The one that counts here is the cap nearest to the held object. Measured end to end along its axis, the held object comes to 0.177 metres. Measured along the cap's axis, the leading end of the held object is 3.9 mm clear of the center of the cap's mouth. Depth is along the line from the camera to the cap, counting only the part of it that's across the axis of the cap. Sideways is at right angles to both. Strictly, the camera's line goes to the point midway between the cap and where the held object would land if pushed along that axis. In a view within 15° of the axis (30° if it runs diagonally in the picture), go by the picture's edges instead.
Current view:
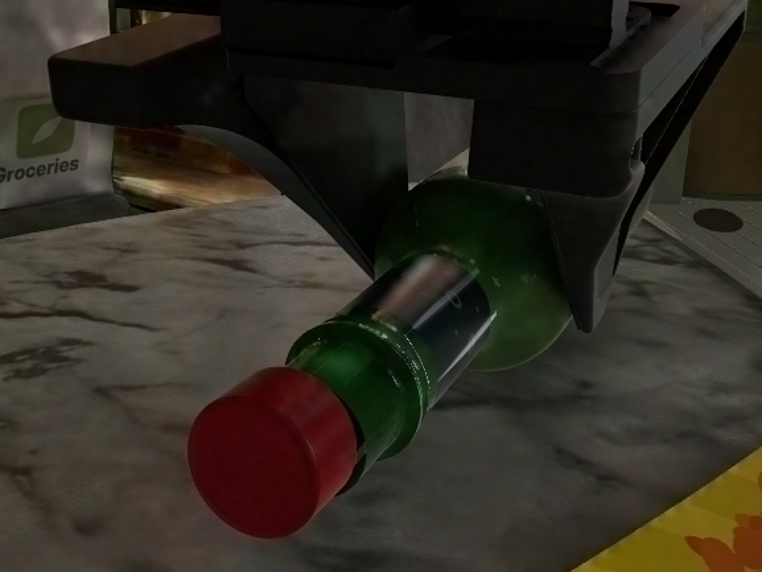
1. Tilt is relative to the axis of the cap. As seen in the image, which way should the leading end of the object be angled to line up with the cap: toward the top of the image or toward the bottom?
top
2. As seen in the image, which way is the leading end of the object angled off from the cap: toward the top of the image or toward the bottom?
bottom
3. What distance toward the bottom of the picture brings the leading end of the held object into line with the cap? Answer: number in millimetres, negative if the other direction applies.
-1.8
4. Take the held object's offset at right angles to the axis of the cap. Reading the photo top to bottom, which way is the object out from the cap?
Toward the bottom
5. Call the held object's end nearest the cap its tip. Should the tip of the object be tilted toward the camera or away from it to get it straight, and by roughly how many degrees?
Toward the camera, 3.6°
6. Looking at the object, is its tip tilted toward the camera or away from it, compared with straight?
away
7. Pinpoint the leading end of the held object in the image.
(305, 437)
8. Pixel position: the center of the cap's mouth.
(291, 434)
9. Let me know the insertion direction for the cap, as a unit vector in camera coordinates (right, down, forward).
[-0.48, 0.23, -0.85]
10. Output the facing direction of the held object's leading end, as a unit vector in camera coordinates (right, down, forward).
[-0.49, 0.29, -0.82]
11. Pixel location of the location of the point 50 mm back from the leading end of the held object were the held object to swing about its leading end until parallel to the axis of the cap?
(415, 341)
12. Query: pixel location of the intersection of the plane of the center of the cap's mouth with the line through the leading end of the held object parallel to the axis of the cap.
(294, 447)
